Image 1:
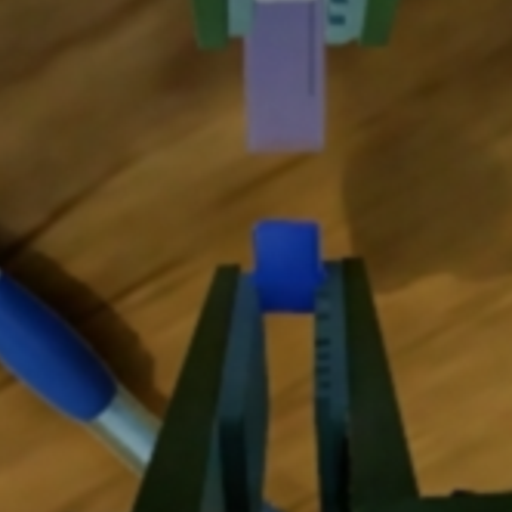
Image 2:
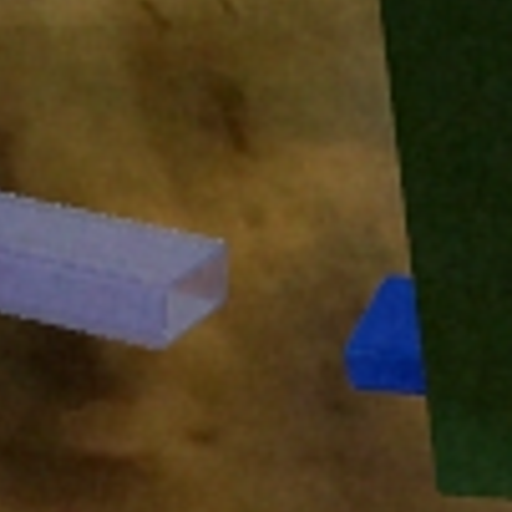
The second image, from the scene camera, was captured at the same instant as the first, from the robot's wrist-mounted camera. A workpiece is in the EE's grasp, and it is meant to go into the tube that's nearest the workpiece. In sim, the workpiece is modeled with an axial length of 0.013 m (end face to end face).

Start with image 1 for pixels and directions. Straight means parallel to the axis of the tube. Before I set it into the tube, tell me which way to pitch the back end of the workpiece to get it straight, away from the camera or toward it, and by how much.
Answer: Away from the camera by 9°
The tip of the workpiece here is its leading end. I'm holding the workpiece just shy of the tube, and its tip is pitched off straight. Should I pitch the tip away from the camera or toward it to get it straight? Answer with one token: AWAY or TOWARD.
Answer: TOWARD
